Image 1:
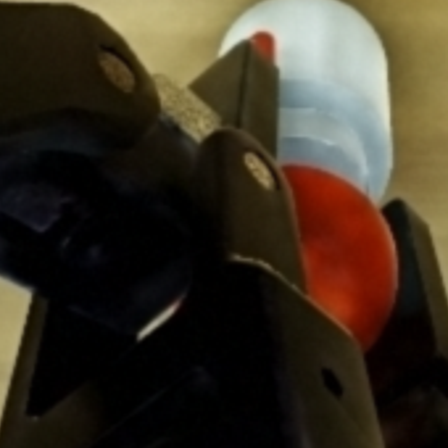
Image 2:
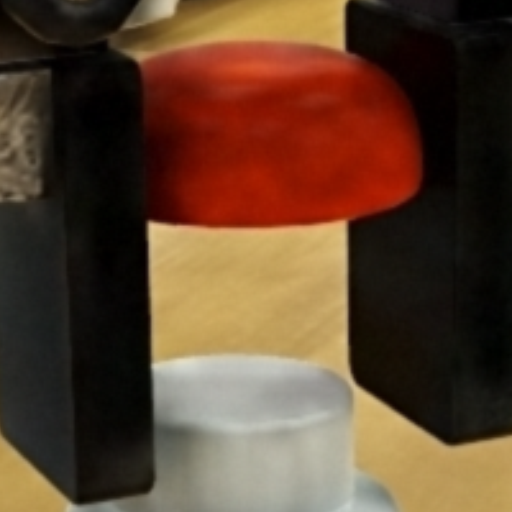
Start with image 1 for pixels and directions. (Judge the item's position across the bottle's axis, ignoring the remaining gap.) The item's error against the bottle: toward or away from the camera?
Toward

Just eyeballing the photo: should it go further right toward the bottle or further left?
It should go further right.
